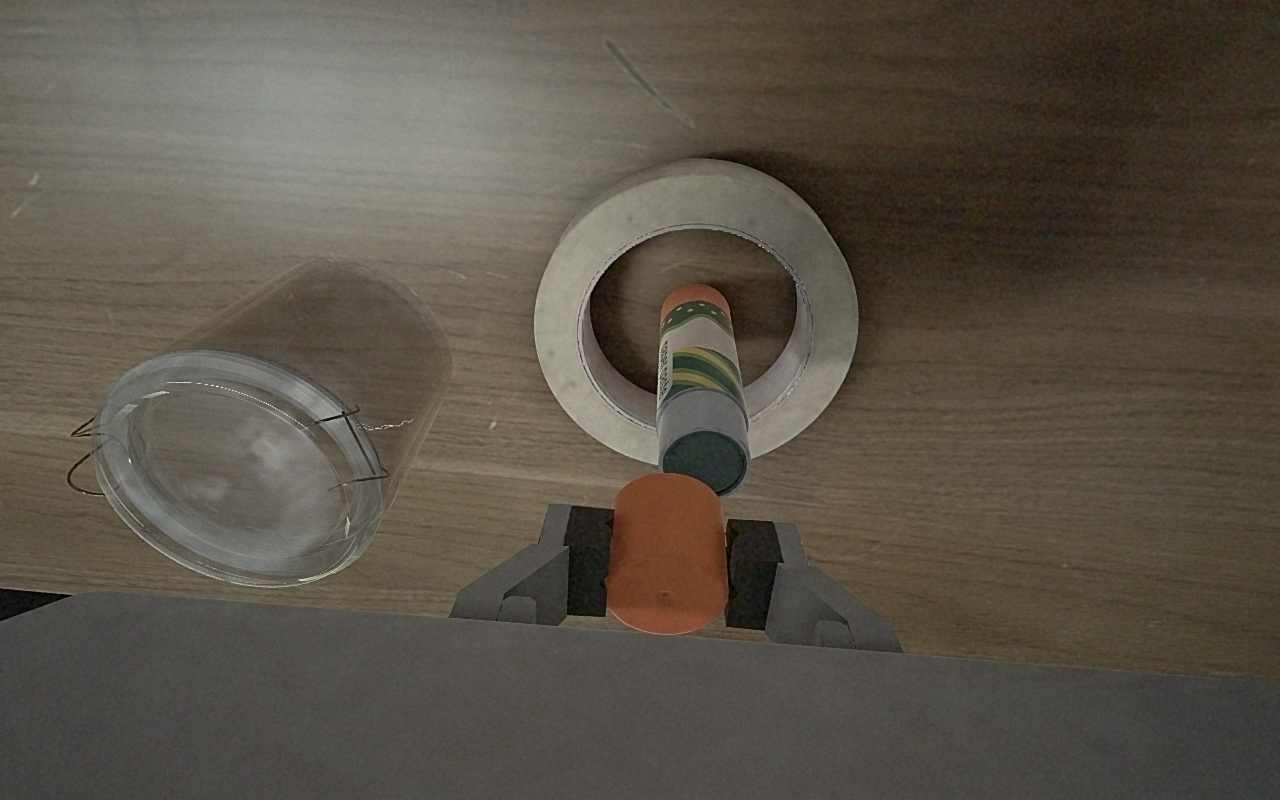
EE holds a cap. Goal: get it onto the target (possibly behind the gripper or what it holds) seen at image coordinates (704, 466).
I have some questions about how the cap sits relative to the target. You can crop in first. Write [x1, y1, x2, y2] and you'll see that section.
[500, 350, 820, 670]
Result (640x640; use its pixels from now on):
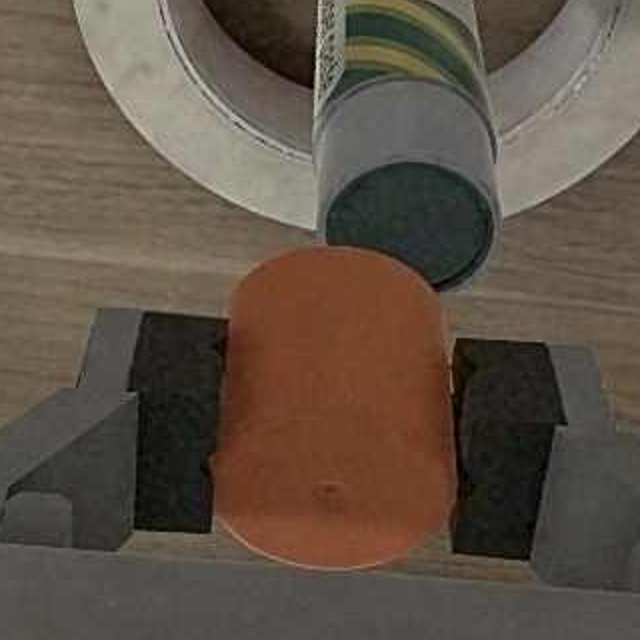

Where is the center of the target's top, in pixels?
(409, 232)

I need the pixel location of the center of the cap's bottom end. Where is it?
(334, 329)

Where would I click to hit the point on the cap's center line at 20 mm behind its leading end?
(331, 463)

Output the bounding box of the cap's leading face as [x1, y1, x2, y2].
[222, 245, 446, 405]

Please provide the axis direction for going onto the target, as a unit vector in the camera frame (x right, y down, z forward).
[0.05, -0.51, 0.86]

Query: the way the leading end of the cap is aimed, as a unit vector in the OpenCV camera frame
[0.05, -0.58, 0.81]

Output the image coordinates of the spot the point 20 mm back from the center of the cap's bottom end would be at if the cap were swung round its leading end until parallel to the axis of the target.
(331, 453)

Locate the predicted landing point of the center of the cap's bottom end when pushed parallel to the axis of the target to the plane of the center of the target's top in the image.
(335, 229)

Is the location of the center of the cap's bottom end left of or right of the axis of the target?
left

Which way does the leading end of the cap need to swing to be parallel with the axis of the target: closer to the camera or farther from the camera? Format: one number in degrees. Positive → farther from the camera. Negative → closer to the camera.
5

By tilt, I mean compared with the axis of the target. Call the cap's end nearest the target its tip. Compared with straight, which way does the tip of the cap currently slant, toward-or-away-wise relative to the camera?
Toward the camera

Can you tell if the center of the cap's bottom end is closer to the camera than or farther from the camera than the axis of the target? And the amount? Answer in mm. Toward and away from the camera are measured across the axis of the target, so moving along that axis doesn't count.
closer, 0.7 mm

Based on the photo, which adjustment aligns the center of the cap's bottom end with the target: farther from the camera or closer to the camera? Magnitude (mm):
farther, 0.7 mm
